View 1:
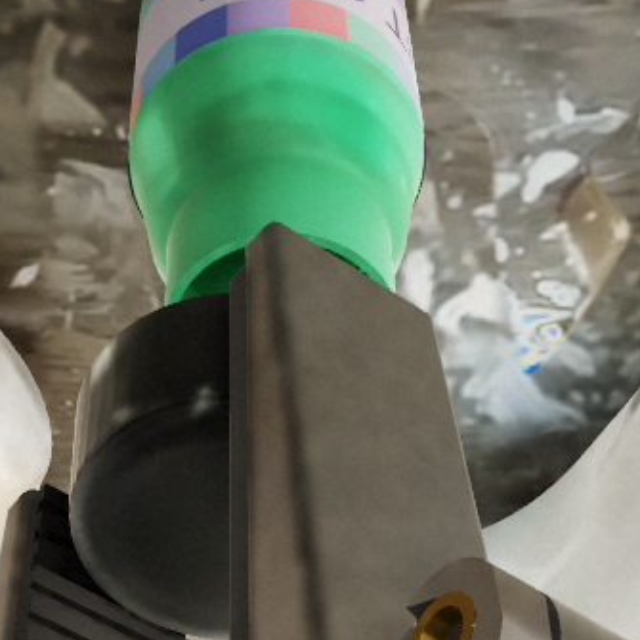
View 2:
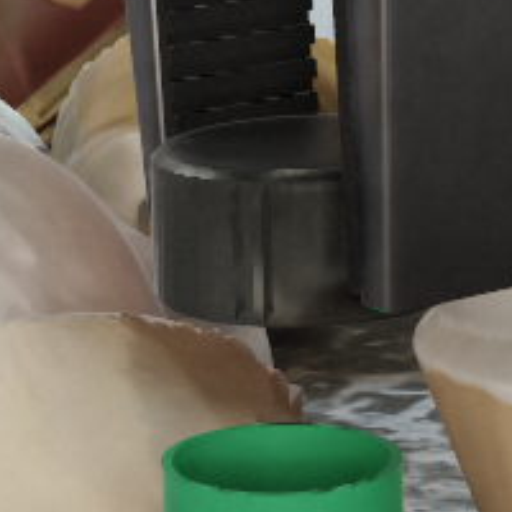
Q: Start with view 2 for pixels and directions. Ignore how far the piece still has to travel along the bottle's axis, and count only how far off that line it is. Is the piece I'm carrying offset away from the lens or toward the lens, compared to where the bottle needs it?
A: It's offset away from the lens.
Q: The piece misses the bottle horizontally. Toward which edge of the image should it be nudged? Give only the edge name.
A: left
